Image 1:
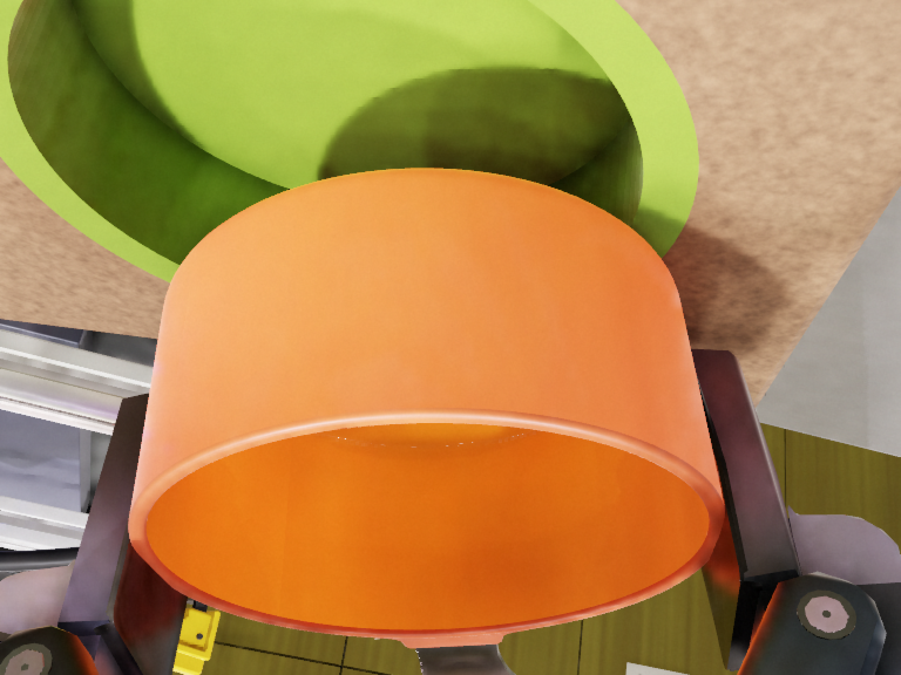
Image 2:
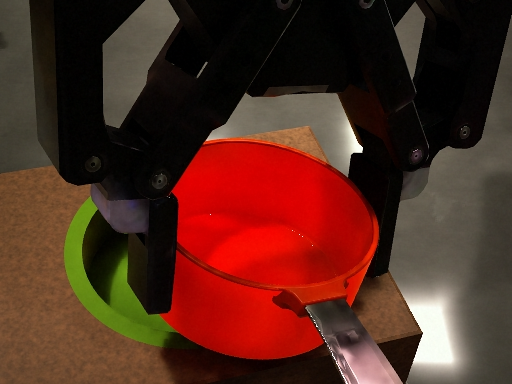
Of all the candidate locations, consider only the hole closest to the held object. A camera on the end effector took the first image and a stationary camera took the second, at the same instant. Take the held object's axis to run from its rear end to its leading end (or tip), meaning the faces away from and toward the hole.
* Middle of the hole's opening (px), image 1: x=327, y=166
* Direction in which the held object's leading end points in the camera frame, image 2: [-0.19, 0.78, 0.60]
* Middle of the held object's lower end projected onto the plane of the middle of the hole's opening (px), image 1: x=431, y=285
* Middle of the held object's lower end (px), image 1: x=425, y=323
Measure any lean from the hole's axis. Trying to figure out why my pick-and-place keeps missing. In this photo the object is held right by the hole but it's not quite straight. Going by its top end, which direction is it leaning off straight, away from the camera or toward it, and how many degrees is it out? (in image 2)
Away from the camera, 7°
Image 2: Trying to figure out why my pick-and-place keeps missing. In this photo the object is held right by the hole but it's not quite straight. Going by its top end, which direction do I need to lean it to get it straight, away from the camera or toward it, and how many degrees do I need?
Toward the camera, 7°
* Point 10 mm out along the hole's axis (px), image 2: x=189, y=225
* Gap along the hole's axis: 6.2 mm
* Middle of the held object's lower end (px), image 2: x=245, y=281
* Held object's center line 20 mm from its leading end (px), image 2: x=256, y=237
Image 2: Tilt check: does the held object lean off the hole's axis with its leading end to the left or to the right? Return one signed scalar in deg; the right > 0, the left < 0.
-7
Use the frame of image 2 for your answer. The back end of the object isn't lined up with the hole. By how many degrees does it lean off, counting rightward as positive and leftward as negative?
+7°
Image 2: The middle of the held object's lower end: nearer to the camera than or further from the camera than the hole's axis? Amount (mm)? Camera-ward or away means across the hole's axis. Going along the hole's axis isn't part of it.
20.9 mm nearer
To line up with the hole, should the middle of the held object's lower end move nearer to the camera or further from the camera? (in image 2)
Further
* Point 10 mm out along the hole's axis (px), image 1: x=312, y=234
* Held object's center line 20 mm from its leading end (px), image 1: x=427, y=453
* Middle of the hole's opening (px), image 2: x=189, y=244
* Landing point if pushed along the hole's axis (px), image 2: x=244, y=293
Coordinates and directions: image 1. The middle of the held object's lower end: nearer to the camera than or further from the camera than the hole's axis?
Further
